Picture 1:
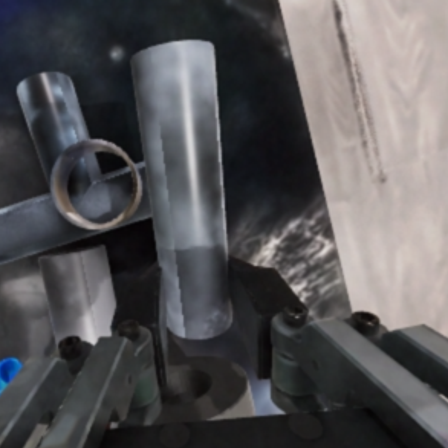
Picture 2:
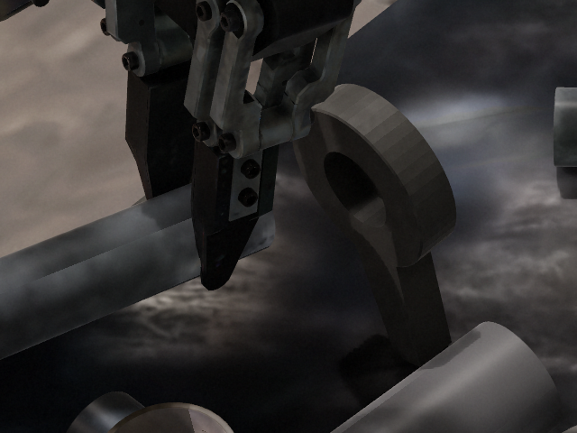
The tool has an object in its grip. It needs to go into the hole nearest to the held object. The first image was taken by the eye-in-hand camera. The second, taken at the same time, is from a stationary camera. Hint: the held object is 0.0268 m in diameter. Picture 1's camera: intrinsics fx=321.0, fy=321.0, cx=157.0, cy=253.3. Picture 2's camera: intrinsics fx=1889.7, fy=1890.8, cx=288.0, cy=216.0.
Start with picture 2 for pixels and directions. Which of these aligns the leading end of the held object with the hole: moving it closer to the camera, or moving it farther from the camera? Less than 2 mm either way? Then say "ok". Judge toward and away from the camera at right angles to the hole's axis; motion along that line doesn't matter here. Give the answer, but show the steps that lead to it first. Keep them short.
Picture 2: leading end at (250, 207), hole at (354, 189)
Picture 1: leading end at (199, 321), hole at (181, 385)
Let g be the gap along the axis, d the offset away from picture 2's camera, and s the offset downward in picture 2
s ≈ -14.8 mm
In picture 2 it looks 28.4 mm out along the axis: 0.91 g + 0.42 d + 0.01 s = 28.4
In picture 1 it looks 13.5 mm across the axis (right is positive): 0.69 d - 0.72 s = 13.5
Solving: g = 29.5 mm, d = 4.1 mm
So: Closer
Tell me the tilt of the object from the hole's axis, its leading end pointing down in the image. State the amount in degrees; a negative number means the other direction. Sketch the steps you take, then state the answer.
Leading end at (250, 207)
50 mm back along its center line: (109, 264)
If it were straight, that would be at (123, 301)
The difference has a component of 37.6 px up in the image
At about 3.42 px/mm, that's 37.6 / 3.42 = 11.0 mm
Its tail end leans asin(11.0 / 50) = 13° that way, so its leading end points down in the image
So: 13
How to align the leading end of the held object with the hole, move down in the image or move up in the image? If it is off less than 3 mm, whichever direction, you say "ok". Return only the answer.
Down
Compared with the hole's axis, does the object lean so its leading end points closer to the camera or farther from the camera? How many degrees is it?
Farther, 6°
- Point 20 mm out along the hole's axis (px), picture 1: (171, 343)
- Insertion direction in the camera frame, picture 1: [0.23, 0.97, 0.10]
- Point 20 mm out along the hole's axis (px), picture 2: (306, 226)
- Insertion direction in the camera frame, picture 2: [0.74, -0.55, 0.38]
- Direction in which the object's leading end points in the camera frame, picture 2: [0.82, -0.34, 0.47]
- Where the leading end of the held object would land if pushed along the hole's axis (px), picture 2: (321, 154)
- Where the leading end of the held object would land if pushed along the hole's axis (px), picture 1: (214, 386)
